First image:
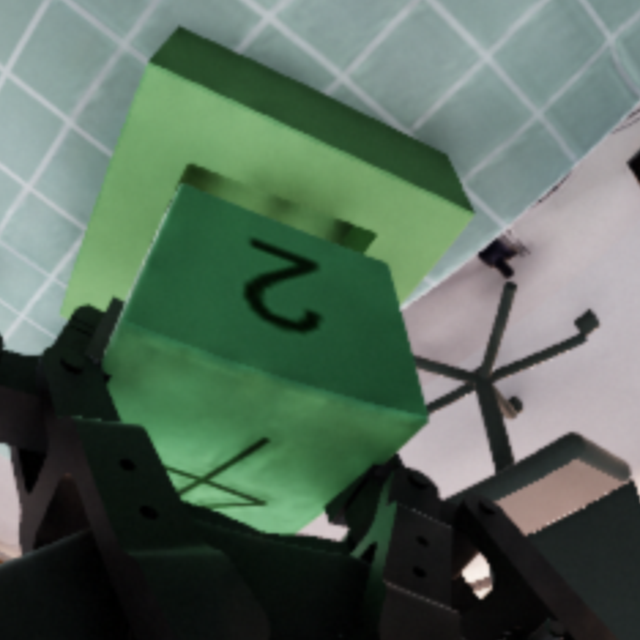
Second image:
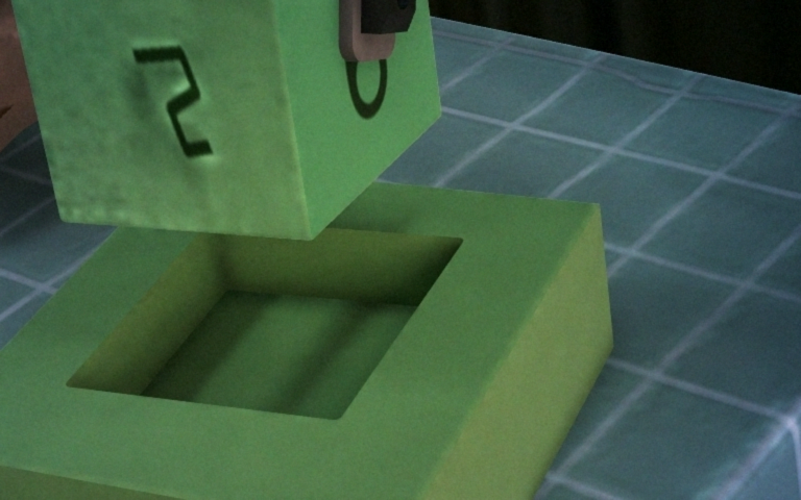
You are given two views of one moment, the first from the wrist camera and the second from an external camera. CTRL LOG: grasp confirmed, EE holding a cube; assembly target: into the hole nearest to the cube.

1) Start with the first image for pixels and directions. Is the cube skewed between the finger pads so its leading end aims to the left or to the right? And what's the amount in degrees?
0°
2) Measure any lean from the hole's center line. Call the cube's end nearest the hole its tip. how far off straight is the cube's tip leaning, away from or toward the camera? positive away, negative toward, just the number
+6°
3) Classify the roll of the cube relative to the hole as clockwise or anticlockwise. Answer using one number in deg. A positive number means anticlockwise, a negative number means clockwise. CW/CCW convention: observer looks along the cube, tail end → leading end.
-1
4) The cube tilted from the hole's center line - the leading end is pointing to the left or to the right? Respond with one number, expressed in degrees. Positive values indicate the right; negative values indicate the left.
0
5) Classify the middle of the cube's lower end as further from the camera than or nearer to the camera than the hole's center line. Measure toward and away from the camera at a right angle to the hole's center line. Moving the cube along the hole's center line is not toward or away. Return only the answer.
Nearer
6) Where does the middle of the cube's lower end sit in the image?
[237, 307]
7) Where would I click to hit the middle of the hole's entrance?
[242, 272]
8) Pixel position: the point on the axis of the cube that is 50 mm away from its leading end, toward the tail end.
[220, 427]
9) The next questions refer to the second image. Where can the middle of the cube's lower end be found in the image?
[257, 168]
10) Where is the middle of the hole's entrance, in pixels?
[270, 309]
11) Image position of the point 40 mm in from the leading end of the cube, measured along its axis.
[231, 14]
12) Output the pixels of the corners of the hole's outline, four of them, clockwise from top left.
[217, 211], [464, 239], [334, 428], [63, 385]
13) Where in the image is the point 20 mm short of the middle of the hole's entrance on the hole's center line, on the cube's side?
[256, 242]
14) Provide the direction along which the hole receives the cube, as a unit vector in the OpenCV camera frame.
[0.14, 0.83, 0.53]
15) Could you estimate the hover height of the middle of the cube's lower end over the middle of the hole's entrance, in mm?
33 mm
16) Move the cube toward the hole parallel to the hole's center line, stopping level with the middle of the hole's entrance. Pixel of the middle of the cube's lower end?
[281, 279]
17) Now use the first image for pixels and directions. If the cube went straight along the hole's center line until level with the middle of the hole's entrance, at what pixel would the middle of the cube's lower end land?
[247, 245]
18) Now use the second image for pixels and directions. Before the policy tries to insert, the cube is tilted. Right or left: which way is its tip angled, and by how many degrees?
Left, 2 degrees
